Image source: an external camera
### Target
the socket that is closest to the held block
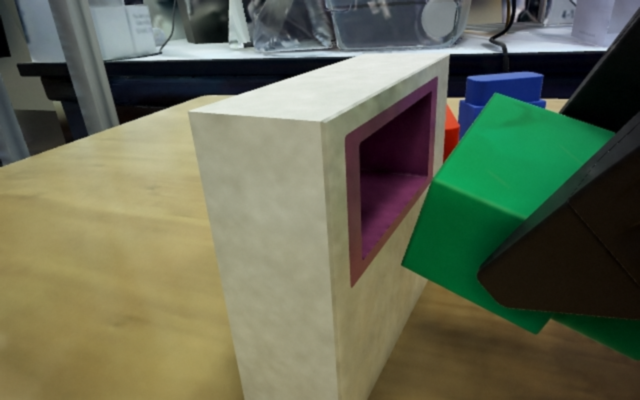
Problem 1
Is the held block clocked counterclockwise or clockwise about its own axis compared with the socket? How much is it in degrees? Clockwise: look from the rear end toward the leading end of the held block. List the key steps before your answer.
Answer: Across its leading end, its midline runs from (437, 208) to (469, 127)
Matched to the socket, that would run from (434, 211) to (471, 124)
So it's rolled about 8° counterclockwise
=> counterclockwise, 8°
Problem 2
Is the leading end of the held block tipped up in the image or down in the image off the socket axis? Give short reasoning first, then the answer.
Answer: Leading end at (452, 171)
20 mm back along its center line: (516, 198)
If it were straight, that would be at (522, 179)
The difference has a component of 19.2 px down in the image
At about 3.46 px/mm, that's 19.2 / 3.46 = 5.5 mm
Its rear end leans asin(5.5 / 20) = 16° that way, so its leading end points up in the image
=> up
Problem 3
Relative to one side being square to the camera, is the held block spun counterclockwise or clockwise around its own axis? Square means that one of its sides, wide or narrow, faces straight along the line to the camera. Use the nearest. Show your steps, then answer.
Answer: Across its leading end, its midline runs from (437, 208) to (469, 127)
Square to the camera, that would run from (430, 216) to (474, 123)
So it's rolled about 32° counterclockwise
=> counterclockwise
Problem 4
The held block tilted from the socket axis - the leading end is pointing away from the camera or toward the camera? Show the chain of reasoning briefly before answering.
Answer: If it were straight, the held block would be seen about 79° from end-on
It's seen about 85° from end-on
Its rear end leans 85 - 79 = 6° away from the camera, so its leading end points toward the camera
=> toward
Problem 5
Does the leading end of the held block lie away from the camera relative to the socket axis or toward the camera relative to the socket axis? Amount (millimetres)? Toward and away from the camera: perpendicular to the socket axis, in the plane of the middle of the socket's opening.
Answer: toward, 0.1 mm
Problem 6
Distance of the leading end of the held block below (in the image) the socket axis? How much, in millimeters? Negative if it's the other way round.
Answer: +0.2
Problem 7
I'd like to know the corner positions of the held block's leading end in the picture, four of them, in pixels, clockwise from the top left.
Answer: (495, 91), (464, 166), (399, 266), (432, 178)
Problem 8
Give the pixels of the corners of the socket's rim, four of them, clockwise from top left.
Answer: (359, 143), (431, 90), (427, 177), (362, 261)
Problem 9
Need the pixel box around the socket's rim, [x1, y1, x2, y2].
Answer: [359, 90, 431, 261]
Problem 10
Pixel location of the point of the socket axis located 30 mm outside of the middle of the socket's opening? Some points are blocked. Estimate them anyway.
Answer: (500, 176)
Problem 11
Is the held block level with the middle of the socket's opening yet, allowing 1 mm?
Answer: no
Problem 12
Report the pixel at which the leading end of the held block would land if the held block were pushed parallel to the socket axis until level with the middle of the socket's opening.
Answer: (401, 165)
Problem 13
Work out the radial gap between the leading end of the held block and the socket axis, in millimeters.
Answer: 0.2 mm
